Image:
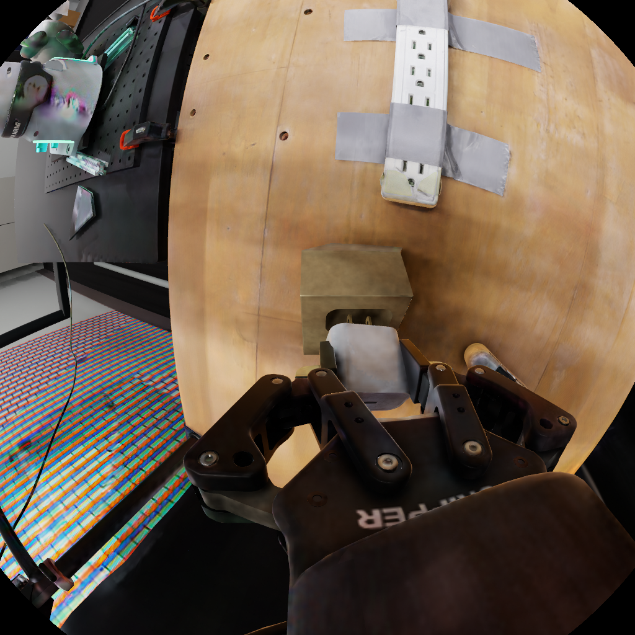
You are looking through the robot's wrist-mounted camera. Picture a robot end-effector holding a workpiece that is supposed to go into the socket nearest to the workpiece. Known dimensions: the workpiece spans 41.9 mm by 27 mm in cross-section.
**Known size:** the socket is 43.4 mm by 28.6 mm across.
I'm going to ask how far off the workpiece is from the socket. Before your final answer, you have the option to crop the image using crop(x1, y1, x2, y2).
crop(270, 240, 470, 440)
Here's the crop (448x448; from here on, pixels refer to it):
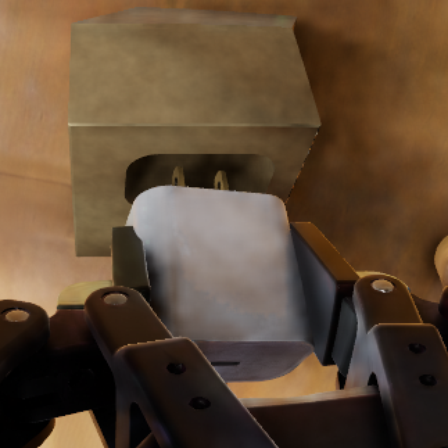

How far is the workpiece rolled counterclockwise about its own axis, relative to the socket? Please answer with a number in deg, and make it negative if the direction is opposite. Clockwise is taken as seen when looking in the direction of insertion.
-9

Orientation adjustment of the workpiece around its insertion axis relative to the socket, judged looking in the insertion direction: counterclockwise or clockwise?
counterclockwise

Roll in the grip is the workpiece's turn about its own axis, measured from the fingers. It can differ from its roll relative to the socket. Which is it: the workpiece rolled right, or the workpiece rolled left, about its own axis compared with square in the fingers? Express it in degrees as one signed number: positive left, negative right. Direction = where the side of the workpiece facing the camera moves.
-9

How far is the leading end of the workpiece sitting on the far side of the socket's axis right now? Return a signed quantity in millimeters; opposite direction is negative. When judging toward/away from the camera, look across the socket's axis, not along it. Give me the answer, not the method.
-6

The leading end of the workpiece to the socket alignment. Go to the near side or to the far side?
far side

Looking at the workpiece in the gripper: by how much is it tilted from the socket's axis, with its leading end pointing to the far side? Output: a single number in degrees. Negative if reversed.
3

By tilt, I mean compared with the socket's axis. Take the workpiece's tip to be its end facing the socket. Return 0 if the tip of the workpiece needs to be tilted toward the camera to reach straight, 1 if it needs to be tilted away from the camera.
0

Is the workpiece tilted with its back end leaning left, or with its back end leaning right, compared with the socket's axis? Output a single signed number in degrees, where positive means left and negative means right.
-1

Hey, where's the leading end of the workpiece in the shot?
(198, 172)

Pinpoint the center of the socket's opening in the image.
(198, 183)

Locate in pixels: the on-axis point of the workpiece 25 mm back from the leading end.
(208, 246)

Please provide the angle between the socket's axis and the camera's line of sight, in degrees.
56

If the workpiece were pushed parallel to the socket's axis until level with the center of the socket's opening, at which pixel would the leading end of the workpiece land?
(198, 171)
